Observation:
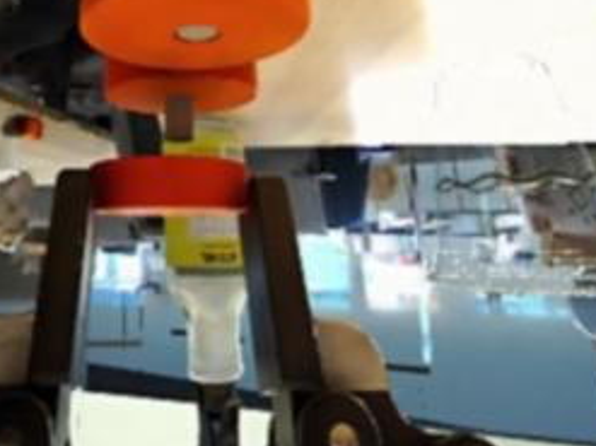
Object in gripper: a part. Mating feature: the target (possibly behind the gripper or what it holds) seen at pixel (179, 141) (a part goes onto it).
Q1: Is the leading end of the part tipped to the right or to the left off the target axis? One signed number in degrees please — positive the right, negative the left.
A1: 0
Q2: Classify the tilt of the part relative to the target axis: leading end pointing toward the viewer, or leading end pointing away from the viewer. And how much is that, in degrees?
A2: 1° away
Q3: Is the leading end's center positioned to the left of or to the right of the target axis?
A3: Left
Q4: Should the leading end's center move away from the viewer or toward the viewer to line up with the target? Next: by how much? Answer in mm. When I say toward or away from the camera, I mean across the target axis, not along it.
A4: Can't tell exactly from this view: probably between 14.0 mm toward and 0.0 mm. I'd look again from closer, or from another side.
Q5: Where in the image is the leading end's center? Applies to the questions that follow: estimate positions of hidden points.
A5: [168, 167]
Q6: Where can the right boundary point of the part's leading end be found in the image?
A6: [246, 166]
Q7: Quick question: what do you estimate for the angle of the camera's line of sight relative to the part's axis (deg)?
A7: 82
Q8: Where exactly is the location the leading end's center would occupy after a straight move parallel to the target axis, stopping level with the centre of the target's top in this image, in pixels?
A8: [168, 142]
